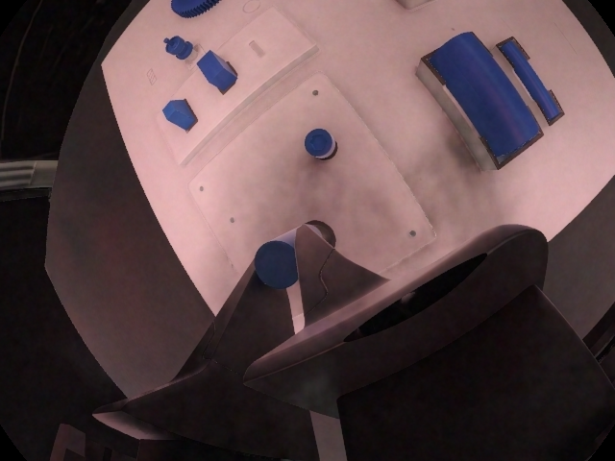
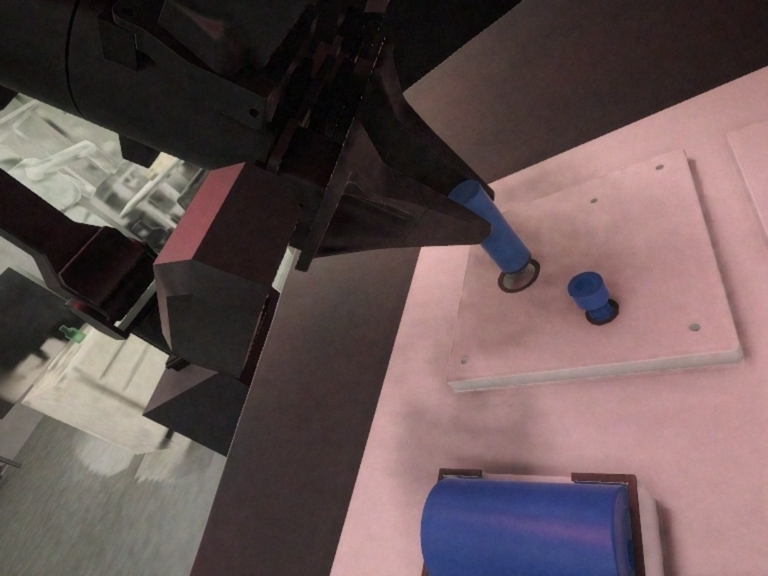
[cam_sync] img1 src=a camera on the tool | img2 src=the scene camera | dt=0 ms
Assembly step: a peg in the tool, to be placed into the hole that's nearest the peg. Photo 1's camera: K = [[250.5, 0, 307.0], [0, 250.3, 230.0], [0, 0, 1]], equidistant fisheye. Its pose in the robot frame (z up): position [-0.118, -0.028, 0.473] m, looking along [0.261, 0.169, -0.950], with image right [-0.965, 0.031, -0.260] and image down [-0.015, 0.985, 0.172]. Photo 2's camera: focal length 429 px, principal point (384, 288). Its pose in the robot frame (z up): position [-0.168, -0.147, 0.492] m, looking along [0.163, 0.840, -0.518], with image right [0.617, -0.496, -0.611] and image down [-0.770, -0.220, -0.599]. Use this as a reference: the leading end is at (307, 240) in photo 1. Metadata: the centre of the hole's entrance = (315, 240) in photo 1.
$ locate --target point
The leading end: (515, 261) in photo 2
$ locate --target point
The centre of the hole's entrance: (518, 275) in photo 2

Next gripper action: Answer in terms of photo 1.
Swing the peg's tail end 4° to the left and 3° toward the bottom of the picture, pivoting on its leading end. Shift the peg 2.3 mm to the right and 2.1 mm toward the bottom of the picture. Then slide it straight in.

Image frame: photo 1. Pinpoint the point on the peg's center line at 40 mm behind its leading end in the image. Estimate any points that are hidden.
(284, 258)

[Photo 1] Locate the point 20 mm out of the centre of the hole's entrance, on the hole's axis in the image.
(306, 249)

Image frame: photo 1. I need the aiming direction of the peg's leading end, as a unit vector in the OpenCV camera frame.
[0.20, -0.13, 0.97]

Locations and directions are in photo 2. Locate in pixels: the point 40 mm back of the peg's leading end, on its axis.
(473, 207)

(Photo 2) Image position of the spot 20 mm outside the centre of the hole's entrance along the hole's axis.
(499, 249)

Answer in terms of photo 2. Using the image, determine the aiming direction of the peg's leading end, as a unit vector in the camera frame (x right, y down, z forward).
[0.63, 0.54, 0.56]

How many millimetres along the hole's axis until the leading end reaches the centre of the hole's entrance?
9.0 mm

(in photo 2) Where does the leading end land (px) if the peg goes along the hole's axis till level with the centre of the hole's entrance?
(524, 272)

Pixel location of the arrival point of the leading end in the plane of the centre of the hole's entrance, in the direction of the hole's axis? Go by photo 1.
(311, 236)

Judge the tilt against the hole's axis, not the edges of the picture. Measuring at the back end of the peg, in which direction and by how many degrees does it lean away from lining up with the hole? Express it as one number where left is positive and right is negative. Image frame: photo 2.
+2°

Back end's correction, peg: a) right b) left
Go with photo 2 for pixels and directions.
a

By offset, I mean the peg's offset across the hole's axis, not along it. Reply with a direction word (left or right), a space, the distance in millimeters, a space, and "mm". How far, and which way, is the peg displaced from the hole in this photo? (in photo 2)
right 3.0 mm

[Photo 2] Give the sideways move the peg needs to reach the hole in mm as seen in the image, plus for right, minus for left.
-3.0 mm
